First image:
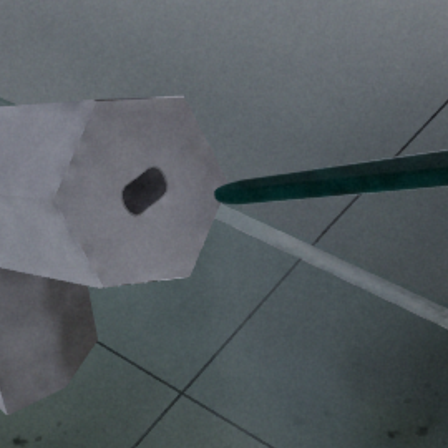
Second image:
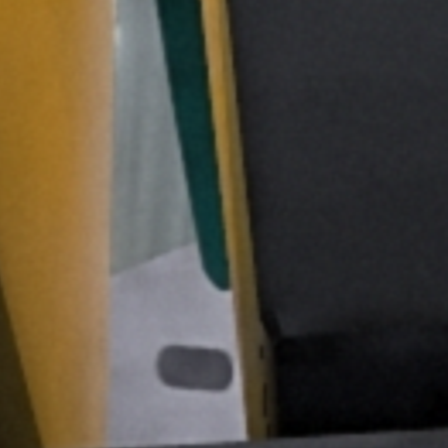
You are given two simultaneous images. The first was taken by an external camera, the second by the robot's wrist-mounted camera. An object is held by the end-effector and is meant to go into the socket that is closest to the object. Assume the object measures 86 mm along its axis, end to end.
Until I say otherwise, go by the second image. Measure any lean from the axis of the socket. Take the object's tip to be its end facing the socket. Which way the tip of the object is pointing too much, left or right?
It points too much to the right.
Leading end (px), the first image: [218, 194]
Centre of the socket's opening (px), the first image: [144, 190]
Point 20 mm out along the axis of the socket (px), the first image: [248, 196]
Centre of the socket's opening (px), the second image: [195, 368]
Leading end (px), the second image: [225, 283]
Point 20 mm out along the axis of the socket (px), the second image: [239, 249]
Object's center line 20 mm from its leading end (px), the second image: [207, 143]
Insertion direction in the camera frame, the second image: [-0.20, 0.67, 0.72]
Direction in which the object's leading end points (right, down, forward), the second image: [0.07, 0.69, 0.72]
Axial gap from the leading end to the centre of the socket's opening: 14.6 mm
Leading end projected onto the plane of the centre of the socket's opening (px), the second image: [194, 367]
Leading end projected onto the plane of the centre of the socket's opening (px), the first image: [145, 190]
